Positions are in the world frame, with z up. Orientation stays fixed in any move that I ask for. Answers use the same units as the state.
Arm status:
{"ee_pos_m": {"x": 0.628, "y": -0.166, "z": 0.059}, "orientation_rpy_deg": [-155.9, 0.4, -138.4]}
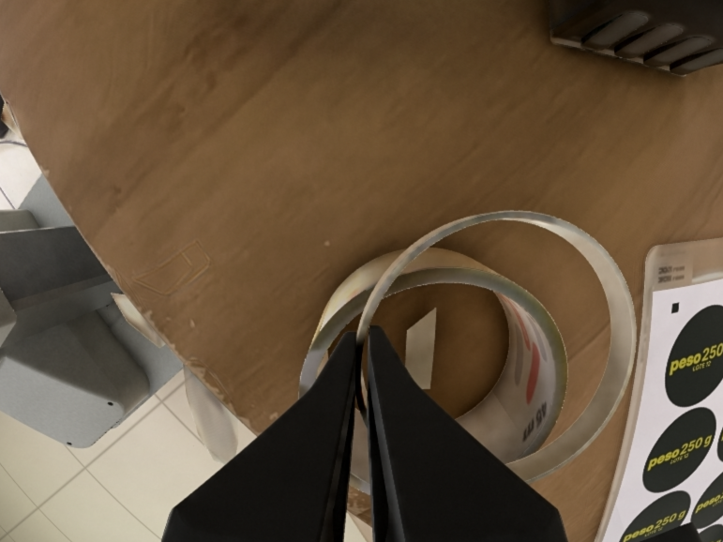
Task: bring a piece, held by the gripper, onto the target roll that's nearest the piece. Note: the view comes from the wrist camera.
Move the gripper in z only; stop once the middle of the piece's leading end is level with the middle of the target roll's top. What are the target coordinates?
{"x": 0.628, "y": -0.166, "z": 0.054}
